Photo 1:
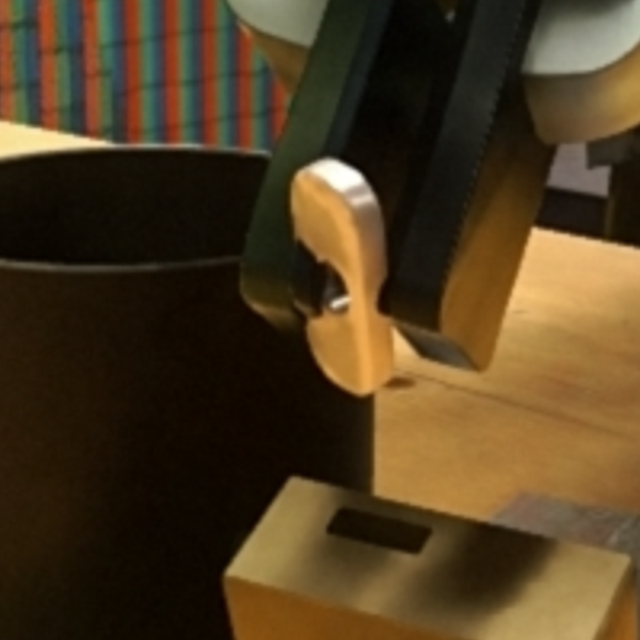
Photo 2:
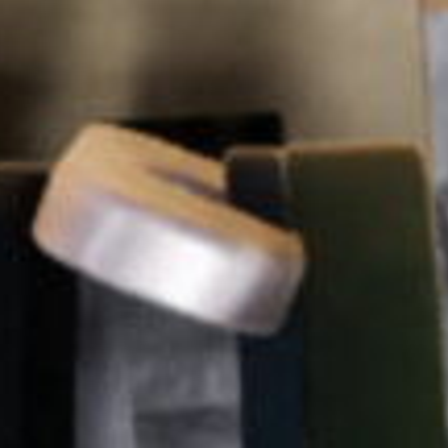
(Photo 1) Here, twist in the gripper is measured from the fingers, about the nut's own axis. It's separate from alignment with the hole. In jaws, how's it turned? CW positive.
+25.0°

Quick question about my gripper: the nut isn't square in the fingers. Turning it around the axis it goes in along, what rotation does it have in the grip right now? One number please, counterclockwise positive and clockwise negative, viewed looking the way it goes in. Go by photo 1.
-25.0°

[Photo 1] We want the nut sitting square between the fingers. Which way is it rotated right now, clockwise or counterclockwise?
Right now it's rotated clockwise, by 25.0°.

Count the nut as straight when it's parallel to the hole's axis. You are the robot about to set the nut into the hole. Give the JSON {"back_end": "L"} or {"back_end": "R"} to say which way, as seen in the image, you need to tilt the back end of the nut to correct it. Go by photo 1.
{"back_end": "L"}

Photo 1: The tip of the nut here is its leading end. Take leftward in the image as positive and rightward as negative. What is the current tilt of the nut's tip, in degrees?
1.5°

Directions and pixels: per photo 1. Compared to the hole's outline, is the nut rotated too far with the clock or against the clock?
with
